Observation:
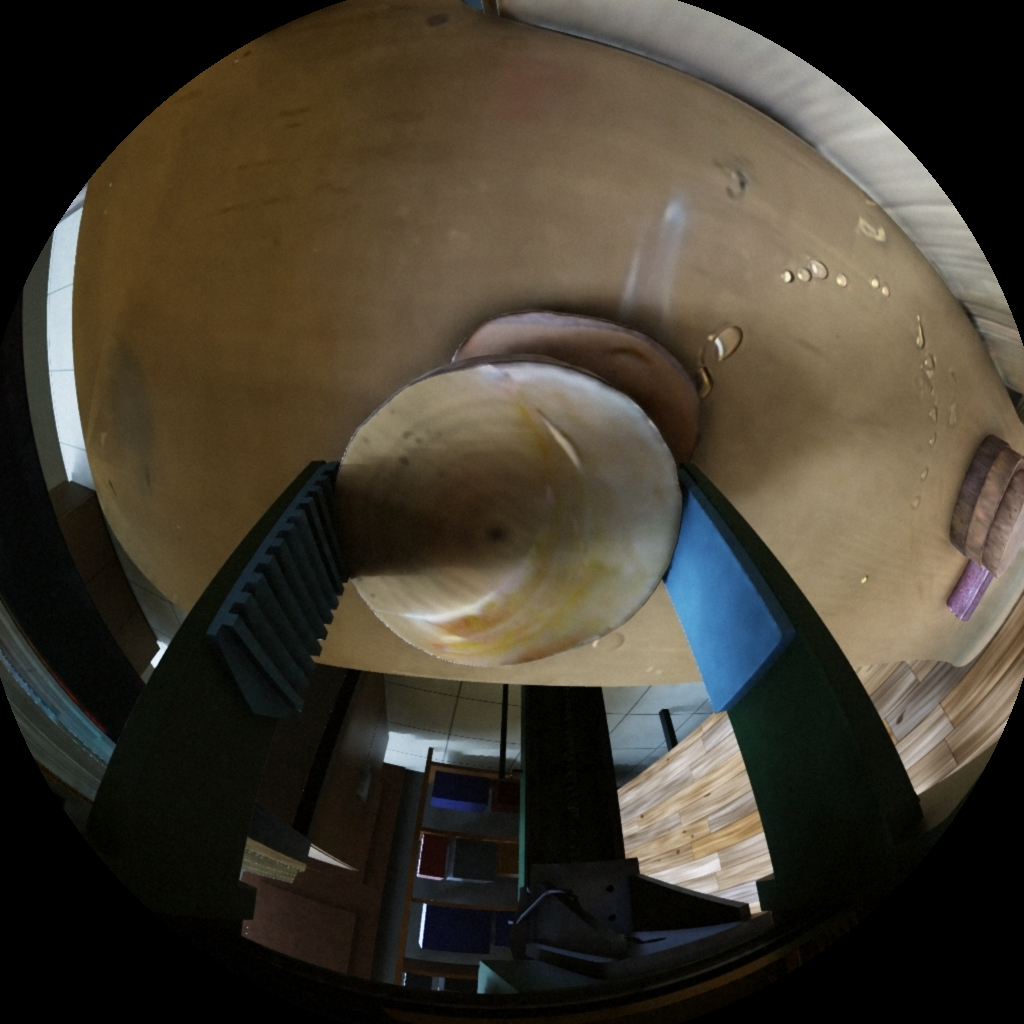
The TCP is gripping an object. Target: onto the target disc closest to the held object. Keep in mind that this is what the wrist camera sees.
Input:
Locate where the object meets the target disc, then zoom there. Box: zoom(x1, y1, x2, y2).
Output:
zoom(250, 170, 820, 740)
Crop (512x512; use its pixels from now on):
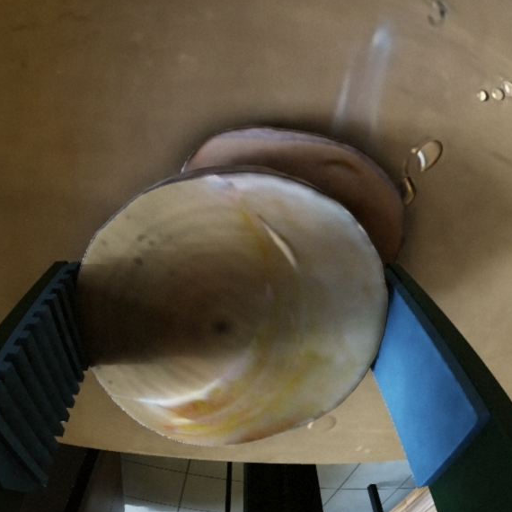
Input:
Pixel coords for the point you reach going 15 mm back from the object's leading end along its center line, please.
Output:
(229, 328)
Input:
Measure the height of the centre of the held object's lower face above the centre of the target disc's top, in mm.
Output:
15 mm
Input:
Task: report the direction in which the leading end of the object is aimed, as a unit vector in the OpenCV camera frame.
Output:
[0.03, -0.42, 0.91]
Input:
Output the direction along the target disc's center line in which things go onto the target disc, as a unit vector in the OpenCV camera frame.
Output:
[0.02, -0.49, 0.87]
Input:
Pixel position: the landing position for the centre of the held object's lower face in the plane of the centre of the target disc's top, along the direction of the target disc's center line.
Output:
(233, 279)
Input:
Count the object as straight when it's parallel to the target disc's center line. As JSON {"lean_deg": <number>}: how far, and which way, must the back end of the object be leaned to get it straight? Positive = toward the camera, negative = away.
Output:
{"lean_deg": -4}
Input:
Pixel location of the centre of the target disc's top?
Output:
(295, 225)
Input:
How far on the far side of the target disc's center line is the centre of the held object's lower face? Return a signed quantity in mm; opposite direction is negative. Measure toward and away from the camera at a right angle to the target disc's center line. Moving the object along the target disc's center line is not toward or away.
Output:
14
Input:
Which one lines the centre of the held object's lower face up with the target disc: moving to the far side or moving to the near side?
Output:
Near side
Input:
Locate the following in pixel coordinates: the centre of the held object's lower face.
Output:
(231, 301)
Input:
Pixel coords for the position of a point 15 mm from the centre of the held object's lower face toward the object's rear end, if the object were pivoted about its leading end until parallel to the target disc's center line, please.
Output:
(229, 332)
